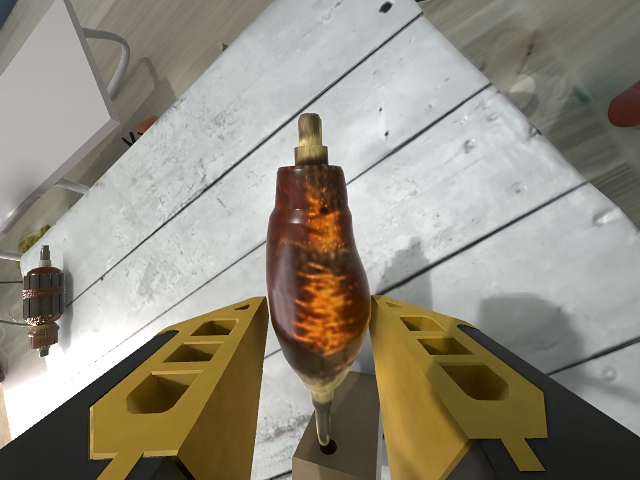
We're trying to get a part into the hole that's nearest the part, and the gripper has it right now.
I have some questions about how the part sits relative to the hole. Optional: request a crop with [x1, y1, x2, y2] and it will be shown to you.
[270, 370, 380, 480]
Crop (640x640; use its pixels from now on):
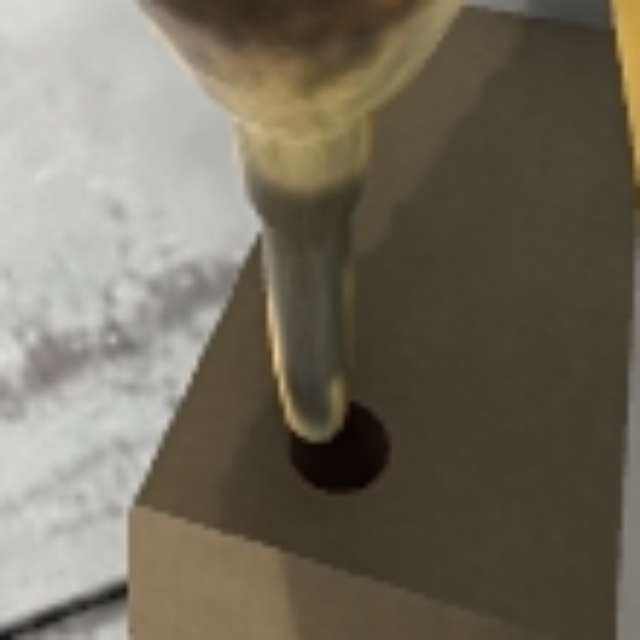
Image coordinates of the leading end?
(316, 408)
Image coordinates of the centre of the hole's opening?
(338, 444)
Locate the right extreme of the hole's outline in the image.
(389, 445)
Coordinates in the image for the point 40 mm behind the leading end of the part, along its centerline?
(294, 66)
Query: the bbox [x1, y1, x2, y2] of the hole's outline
[288, 399, 389, 493]
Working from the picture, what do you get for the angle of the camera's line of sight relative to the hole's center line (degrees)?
49°
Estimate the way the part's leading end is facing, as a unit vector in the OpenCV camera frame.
[0.05, 0.96, 0.28]
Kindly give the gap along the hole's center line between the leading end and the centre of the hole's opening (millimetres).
3 mm
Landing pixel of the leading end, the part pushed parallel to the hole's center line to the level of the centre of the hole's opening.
(316, 447)
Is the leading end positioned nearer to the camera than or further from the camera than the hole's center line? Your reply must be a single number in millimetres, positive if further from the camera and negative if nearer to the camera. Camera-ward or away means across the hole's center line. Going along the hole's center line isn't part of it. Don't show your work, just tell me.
0
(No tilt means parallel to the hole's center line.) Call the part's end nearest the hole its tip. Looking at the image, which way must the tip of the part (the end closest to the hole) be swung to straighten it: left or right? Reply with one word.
left
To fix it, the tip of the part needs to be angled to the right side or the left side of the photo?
It needs to be angled to the left side.
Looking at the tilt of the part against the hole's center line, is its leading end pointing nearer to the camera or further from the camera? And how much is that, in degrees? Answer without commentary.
further, 19°
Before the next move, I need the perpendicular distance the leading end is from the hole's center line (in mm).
2 mm
